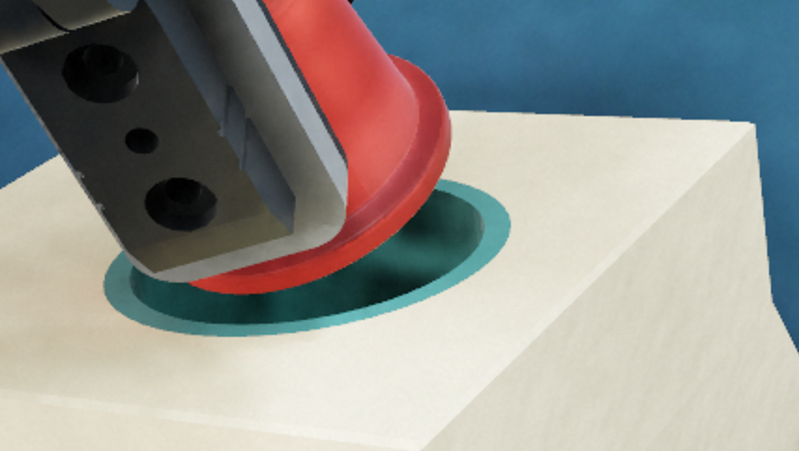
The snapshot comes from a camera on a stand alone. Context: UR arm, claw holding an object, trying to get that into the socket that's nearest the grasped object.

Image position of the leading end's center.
[300, 175]
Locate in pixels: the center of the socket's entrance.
[306, 248]
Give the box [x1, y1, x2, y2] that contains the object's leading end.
[152, 66, 452, 295]
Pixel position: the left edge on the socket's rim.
[129, 279]
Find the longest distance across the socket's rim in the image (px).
359
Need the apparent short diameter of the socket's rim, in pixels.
130
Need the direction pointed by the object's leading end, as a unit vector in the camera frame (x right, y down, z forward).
[0.36, 0.71, 0.60]
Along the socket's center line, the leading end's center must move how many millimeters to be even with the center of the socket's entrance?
8.2 mm
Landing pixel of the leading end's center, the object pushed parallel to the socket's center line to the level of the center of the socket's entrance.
[312, 248]
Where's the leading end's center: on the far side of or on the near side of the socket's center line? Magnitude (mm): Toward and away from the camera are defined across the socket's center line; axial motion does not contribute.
0.2 mm to the near side
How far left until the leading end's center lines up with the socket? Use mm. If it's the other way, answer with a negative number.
0.6
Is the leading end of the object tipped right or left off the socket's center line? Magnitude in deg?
15° right
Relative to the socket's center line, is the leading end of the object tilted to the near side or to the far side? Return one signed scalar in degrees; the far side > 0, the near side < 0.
19
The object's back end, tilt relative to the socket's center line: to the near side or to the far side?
near side
